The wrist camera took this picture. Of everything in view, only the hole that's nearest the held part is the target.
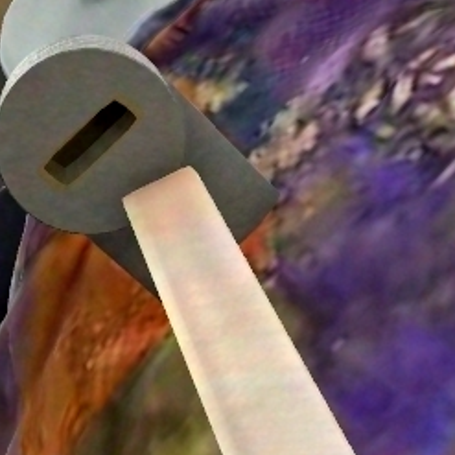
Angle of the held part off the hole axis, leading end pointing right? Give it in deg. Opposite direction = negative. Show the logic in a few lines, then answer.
Leading end at (158, 183)
50 mm back along its center line: (195, 262)
If it were straight, that would be at (177, 231)
The difference has a component of 18.8 px right
At about 4.31 px/mm, that's 18.8 / 4.31 = 4.4 mm
Its rear end leans asin(4.4 / 50) = 5° that way, so its leading end points left
Answer: -5

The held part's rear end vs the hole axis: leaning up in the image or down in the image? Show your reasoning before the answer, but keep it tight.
Leading end at (158, 183)
50 mm back along its center line: (195, 262)
If it were straight, that would be at (177, 231)
The difference has a component of 33.4 px down in the image
At about 4.17 px/mm, that's 33.4 / 4.17 = 8.0 mm
Its rear end leans asin(8.0 / 50) = 9° that way, so its leading end points up in the image
Answer: Down

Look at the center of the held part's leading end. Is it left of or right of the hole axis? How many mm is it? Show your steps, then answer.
Leading end at (158, 183), hole at (90, 143)
Gap along the axis ≈ 1.0 mm
Pushed straight in, it lands at (158, 182)
Its miss has a component of 66.7 px right
Scale that way ≈ 3.78 px/mm
Offset = 66.7 / 3.78 = 17.6 mm
Answer: 17.6 mm right

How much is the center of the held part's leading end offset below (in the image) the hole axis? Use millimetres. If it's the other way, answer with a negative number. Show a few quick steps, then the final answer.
Leading end at (158, 183), hole at (90, 143)
Gap along the axis ≈ 1.0 mm
Pushed straight in, it lands at (158, 182)
Its miss has a component of 41.8 px down in the image
Scale that way ≈ 3.69 px/mm
Offset = 41.8 / 3.69 = 11.3 mm
Answer: +11.3

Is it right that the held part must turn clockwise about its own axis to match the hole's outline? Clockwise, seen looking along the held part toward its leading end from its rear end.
No

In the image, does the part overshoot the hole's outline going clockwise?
Yes.
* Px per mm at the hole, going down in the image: 3.7
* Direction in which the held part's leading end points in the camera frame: [-0.24, -0.36, 0.90]
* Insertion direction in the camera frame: [-0.16, -0.21, 0.97]
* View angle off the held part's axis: 24 degrees
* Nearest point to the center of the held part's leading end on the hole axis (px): (90, 143)
